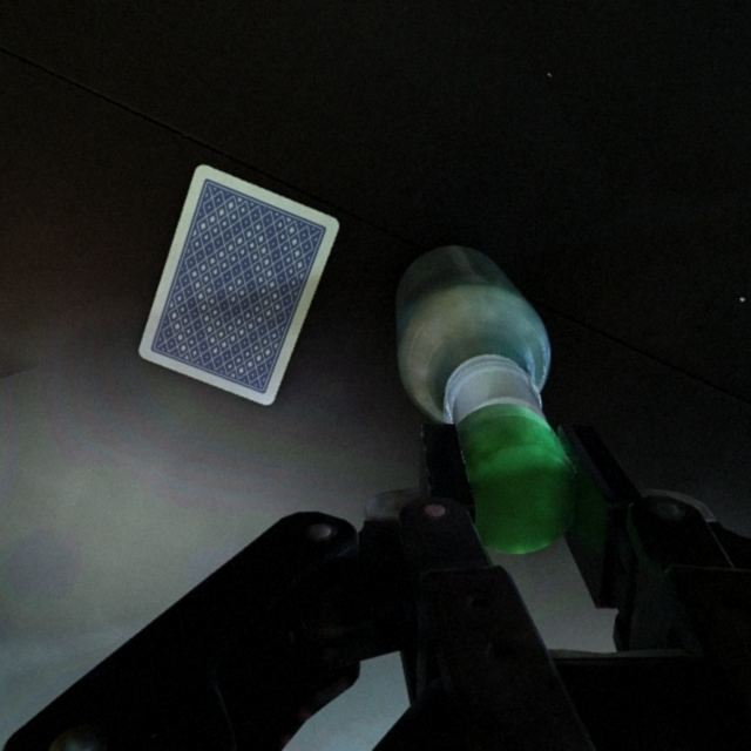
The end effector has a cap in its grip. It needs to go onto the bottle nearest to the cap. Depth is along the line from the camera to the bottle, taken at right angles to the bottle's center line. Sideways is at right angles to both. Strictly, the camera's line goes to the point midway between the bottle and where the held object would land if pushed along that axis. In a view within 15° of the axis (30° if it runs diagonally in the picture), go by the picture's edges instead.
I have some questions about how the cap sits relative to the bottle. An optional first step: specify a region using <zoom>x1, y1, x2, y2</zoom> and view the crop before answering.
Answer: <zoom>430, 380, 610, 560</zoom>
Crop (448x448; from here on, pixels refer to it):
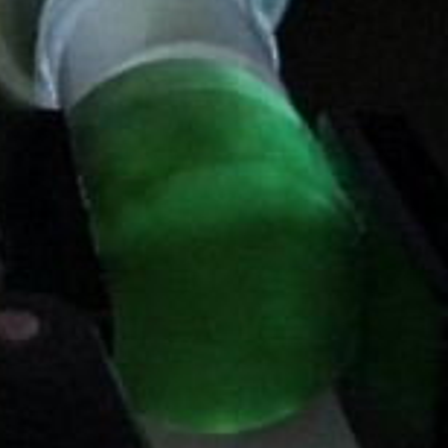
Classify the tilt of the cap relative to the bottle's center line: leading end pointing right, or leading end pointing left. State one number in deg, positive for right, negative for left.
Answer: -1
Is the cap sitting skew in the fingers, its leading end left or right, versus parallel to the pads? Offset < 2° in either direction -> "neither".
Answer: neither
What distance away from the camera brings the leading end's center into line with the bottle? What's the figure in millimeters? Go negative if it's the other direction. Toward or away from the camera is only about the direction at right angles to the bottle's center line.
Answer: -2.4
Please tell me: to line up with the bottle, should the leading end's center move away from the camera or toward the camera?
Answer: Toward
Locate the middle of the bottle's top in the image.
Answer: (186, 150)
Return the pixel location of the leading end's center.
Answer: (176, 184)
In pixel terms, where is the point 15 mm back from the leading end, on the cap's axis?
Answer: (204, 260)
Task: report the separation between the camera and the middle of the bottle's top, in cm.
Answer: 17.7 cm
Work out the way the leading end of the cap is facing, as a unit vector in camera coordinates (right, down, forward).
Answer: [-0.01, -0.33, 0.94]
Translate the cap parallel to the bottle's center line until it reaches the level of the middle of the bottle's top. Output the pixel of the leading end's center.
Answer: (174, 179)
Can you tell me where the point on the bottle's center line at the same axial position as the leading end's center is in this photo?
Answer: (187, 154)
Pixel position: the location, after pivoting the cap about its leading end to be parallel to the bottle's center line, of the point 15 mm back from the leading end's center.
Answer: (199, 254)
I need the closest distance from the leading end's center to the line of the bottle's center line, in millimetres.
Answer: 3.1
